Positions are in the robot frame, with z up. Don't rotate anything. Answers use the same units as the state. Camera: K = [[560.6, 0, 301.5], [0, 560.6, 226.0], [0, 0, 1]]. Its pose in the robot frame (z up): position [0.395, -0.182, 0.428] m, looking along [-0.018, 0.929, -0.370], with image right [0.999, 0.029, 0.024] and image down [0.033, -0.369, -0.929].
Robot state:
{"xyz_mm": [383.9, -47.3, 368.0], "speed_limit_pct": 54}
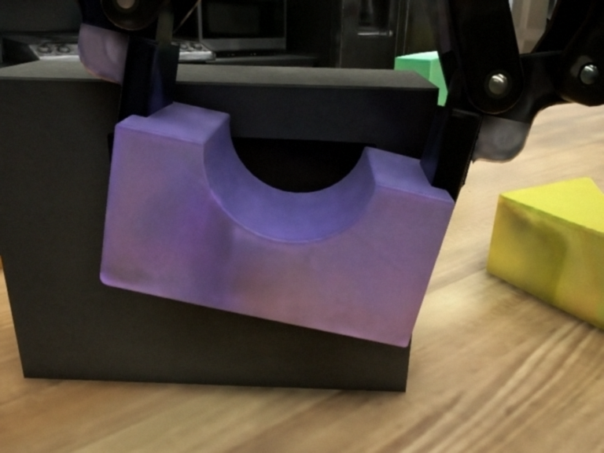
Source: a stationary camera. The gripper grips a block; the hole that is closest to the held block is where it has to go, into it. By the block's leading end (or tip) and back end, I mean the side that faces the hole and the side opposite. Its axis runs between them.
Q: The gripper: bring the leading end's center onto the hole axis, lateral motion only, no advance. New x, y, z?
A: [372.5, -47.3, 364.0]
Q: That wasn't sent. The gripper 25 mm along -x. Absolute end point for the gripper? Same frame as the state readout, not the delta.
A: [358.9, -47.3, 368.0]
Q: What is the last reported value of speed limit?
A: 54%
